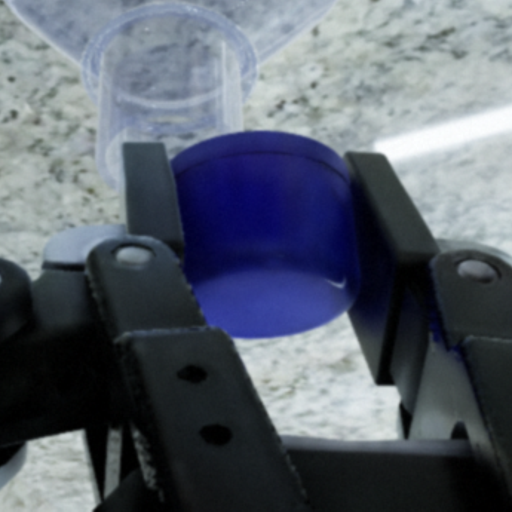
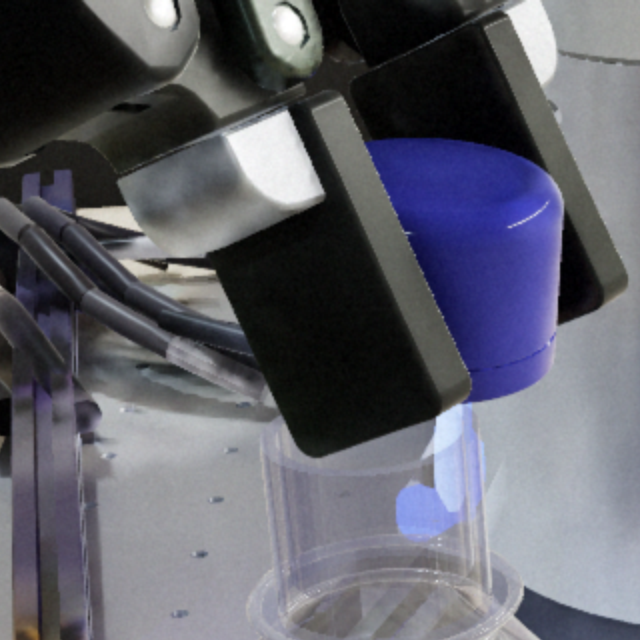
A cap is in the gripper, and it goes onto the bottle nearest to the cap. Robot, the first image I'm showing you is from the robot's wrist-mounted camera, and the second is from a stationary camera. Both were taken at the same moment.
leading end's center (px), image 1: (251, 183)
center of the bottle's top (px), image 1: (170, 160)
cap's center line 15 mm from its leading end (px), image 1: (258, 265)
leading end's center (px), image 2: (420, 350)
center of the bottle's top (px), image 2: (369, 431)
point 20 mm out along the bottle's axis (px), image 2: (353, 266)
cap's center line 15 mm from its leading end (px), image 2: (427, 231)
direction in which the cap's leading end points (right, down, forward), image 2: [-0.03, 0.91, 0.42]
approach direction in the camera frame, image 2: [0.10, 0.92, 0.37]
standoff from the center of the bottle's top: 4.8 mm
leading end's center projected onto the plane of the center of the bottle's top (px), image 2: (424, 388)
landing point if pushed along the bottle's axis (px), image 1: (250, 161)

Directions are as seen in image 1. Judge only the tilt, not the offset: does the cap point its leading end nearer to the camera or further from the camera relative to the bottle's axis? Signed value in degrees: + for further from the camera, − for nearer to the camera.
-8

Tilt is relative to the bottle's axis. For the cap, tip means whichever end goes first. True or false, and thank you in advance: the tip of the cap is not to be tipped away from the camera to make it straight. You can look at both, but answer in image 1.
False
